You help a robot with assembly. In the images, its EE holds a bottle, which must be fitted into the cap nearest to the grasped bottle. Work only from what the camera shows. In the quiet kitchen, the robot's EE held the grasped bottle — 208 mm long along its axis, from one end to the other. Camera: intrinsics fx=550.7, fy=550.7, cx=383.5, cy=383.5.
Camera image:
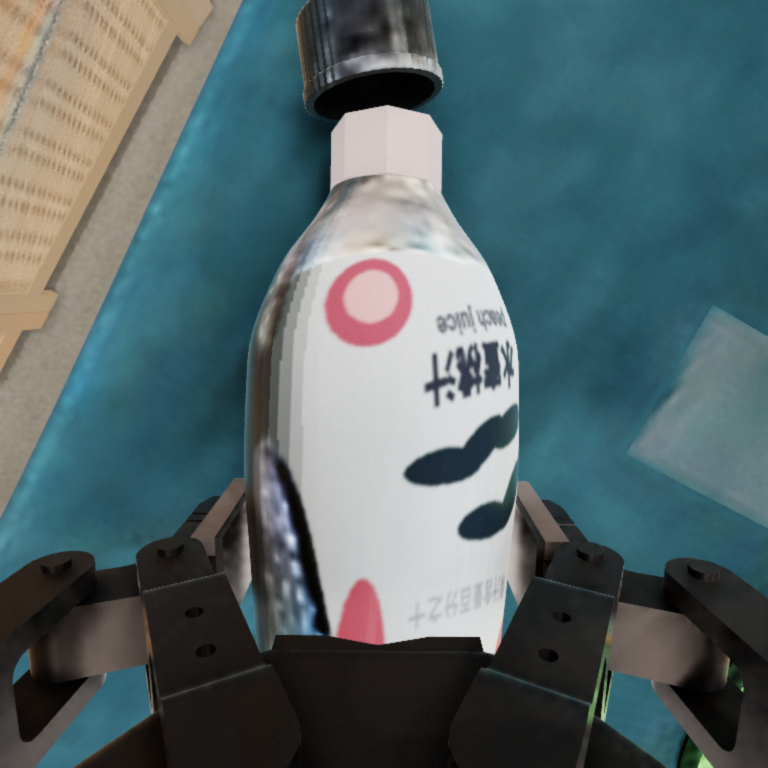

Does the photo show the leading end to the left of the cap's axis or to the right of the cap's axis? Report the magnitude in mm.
1.8 mm right
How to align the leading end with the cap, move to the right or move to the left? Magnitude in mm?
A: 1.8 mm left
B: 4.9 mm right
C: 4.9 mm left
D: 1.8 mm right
A
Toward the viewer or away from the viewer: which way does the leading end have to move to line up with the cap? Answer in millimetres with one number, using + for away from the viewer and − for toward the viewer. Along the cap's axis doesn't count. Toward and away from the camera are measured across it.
-7.1
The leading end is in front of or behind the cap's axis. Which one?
behind
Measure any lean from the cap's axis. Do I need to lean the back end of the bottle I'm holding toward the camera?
No.
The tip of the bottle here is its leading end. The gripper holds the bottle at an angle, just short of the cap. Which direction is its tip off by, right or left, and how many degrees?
Right, 9 degrees
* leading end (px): (386, 132)
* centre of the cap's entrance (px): (374, 98)
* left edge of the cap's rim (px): (313, 109)
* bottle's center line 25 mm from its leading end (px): (385, 231)
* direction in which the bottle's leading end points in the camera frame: [0.01, -1.00, 0.00]
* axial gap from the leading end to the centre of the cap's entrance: 6.2 mm
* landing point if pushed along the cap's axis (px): (383, 107)
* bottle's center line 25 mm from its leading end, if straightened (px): (401, 232)
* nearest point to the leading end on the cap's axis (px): (378, 125)
